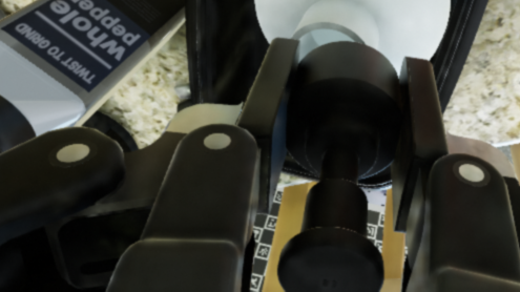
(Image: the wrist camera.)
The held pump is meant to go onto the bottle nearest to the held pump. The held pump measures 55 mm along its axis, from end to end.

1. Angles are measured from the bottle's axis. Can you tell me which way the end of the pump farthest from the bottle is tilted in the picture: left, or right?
Right
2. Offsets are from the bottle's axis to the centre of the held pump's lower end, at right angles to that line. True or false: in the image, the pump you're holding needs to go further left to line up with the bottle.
True
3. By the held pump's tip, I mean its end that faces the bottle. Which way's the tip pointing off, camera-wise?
Away from the camera.
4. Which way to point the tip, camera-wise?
Toward the camera.
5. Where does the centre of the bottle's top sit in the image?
(328, 61)
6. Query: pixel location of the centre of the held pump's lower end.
(346, 88)
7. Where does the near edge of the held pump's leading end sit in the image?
(362, 42)
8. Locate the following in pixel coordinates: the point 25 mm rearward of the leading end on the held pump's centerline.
(340, 150)
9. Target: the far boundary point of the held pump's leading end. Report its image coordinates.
(331, 130)
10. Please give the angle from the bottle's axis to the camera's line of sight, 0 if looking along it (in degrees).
35
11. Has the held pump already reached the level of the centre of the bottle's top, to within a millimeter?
No
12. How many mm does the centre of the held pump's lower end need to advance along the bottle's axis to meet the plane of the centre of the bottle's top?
8.8 mm
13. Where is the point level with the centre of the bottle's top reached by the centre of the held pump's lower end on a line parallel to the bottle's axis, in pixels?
(351, 69)
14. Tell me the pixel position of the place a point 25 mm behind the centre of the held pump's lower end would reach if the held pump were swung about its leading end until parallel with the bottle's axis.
(324, 158)
